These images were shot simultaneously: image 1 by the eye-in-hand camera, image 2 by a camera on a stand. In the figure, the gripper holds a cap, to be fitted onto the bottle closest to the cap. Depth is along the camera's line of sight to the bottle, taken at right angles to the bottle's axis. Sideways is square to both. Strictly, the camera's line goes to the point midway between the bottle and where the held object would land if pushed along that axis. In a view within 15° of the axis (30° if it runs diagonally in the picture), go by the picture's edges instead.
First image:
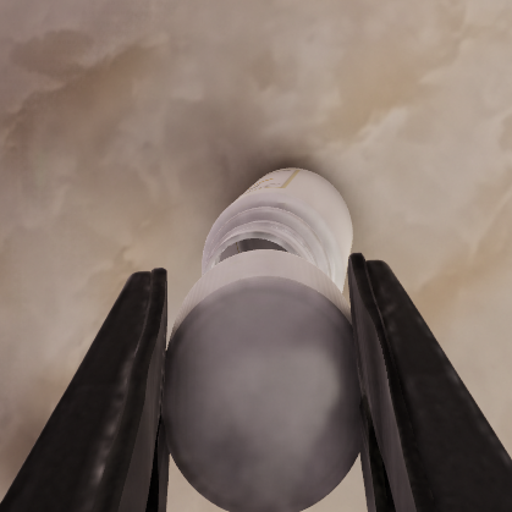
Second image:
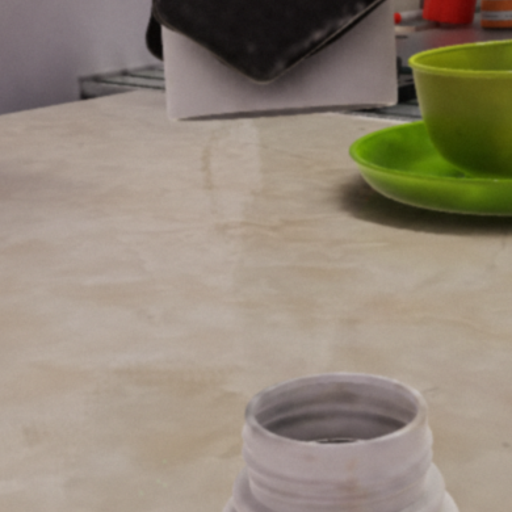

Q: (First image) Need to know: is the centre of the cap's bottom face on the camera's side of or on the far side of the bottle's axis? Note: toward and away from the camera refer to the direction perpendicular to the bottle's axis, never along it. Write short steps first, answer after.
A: The first image: leading end at (264, 351), bottle at (256, 295)
The second image: leading end at (282, 112), bottle at (335, 406)
Let g be the gap along the axis, d the offset away from the first image's camera, and s the offset to the right in the first image
s ≈ 5.5 mm
In the first image it looks 5.4 mm out along the axis: 0.36 g + 0.93 d - 0.05 s = 5.4
In the second image it looks 36.9 mm out along the axis: 0.91 g - 0.15 d + 0.38 s = 36.9
Solving: g = 36.9 mm, d = -8.2 mm
Answer: Camera's side
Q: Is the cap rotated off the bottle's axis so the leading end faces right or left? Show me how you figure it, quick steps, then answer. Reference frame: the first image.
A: Leading end at (264, 351)
10 mm back along its center line: (265, 384)
If it were straight, that would be at (251, 383)
The difference has a component of 13.3 px right
At about 7.79 px/mm, that's 13.3 / 7.79 = 1.7 mm
Its tail end leans asin(1.7 / 10) = 10° that way, so its leading end points left
Answer: Left
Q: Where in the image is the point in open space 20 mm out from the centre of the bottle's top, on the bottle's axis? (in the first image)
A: (234, 334)
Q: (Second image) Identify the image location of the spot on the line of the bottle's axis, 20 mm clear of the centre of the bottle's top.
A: (331, 260)
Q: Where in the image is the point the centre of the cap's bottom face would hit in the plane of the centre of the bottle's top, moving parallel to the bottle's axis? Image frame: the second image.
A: (294, 383)
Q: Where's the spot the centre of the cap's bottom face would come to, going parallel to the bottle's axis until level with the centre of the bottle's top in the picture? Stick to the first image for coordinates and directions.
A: (297, 274)
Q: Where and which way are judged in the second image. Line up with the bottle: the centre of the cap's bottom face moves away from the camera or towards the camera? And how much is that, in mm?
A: Towards, 8.2 mm
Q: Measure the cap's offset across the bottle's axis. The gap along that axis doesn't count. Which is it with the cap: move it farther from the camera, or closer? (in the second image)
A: Move it closer to the camera, 8.2 mm.
